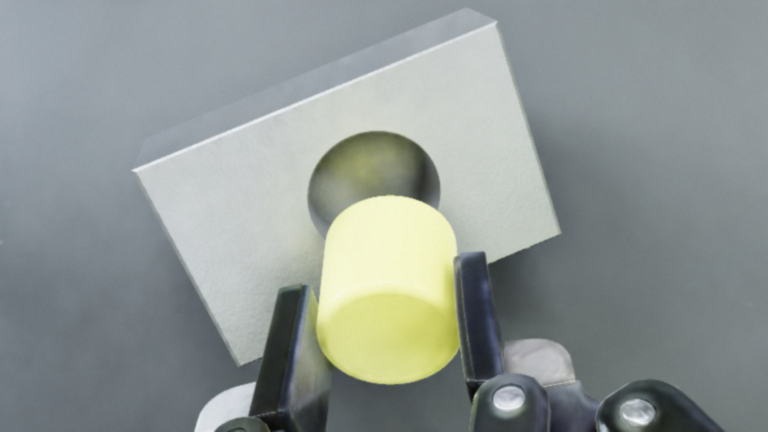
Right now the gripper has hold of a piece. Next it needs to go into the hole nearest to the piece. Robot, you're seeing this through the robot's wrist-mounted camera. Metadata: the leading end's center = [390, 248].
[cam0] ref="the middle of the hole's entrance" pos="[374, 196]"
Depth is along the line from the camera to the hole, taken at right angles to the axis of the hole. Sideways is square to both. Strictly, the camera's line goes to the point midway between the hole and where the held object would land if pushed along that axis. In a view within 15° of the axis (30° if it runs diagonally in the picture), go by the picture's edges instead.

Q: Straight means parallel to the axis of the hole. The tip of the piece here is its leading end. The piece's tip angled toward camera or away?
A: toward
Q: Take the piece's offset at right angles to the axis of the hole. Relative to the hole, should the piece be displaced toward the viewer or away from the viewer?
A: Toward the viewer
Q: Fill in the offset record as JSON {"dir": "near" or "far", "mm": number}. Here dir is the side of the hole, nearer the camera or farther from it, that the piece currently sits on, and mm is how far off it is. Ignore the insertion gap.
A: {"dir": "far", "mm": 11}
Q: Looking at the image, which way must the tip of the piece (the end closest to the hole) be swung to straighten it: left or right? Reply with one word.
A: left
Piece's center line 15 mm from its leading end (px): [390, 291]
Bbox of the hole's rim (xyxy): [307, 131, 440, 257]
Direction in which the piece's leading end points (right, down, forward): [0.02, -0.61, 0.80]
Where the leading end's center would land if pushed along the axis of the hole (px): [385, 235]
